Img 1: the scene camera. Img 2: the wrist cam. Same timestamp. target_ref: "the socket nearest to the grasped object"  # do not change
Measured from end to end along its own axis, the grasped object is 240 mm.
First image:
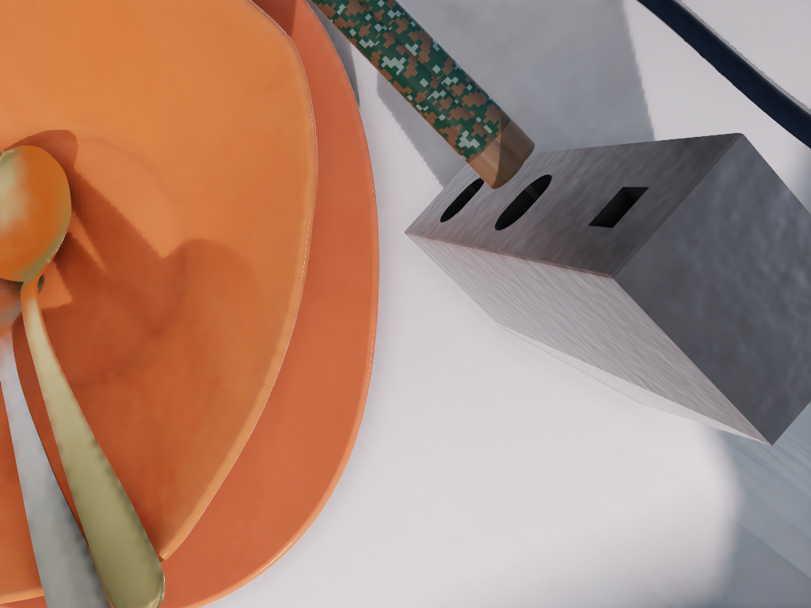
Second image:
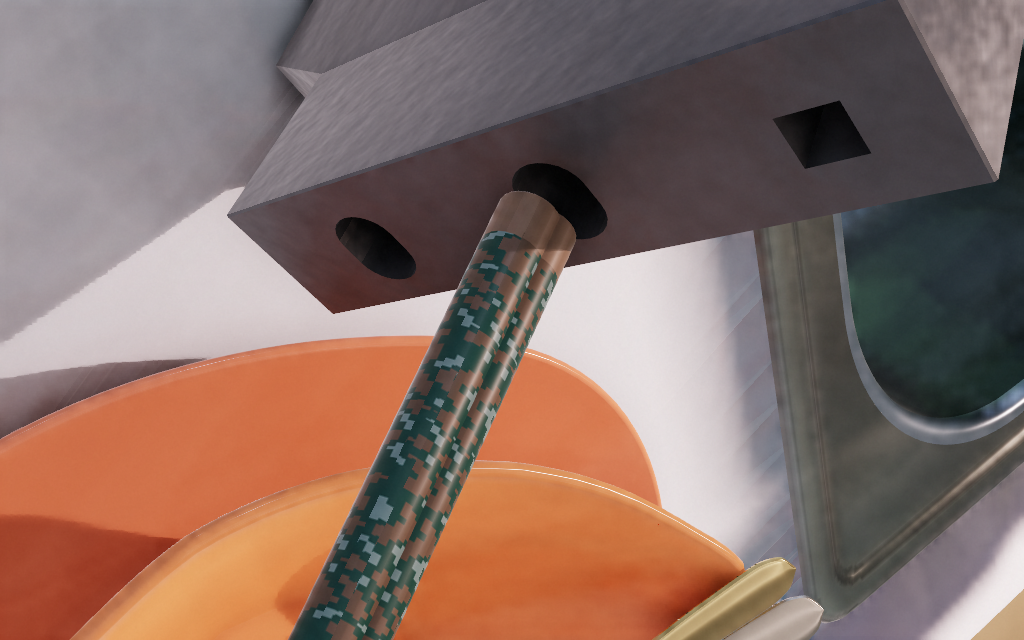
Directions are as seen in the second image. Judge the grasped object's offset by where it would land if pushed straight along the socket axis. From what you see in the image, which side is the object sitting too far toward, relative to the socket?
The left
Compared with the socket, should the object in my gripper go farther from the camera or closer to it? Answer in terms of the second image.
It should go farther from the camera.
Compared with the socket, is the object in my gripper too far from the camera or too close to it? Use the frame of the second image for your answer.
It's too close to the camera.
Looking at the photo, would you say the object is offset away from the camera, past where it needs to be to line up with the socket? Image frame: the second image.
No
